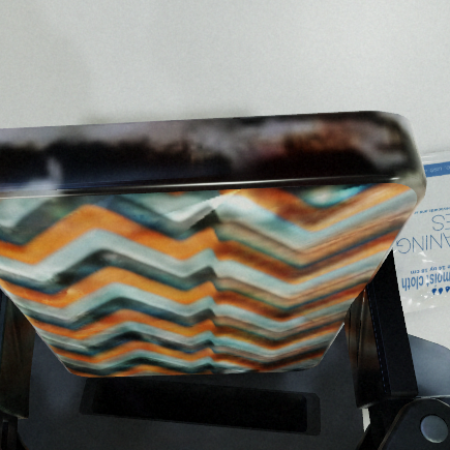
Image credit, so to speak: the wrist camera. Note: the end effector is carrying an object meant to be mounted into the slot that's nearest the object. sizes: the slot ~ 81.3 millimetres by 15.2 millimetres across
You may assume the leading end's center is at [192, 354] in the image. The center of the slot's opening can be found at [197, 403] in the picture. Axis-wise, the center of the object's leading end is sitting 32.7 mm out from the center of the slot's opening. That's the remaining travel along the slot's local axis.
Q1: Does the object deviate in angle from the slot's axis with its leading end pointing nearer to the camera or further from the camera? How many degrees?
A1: Further, 12°

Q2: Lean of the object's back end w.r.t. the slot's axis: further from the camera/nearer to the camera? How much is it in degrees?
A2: Nearer, 12°

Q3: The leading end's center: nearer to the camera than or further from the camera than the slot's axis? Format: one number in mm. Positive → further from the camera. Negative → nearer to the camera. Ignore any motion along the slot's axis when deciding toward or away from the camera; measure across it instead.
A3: 2.4

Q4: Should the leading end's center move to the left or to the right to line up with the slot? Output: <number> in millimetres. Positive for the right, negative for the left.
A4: 0.1

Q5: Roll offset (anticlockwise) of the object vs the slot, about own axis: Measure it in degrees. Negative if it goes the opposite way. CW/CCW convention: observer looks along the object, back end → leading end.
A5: 7

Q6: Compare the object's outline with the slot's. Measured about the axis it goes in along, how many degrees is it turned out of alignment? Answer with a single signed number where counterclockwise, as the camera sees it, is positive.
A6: +7 degrees

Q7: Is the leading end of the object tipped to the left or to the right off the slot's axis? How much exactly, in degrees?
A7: Left, 1°
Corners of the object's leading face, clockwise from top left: [82, 337], [302, 330], [307, 372], [80, 378]
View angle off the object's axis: 18°
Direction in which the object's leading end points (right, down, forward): [0.06, 0.42, 0.90]
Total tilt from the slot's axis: 12°
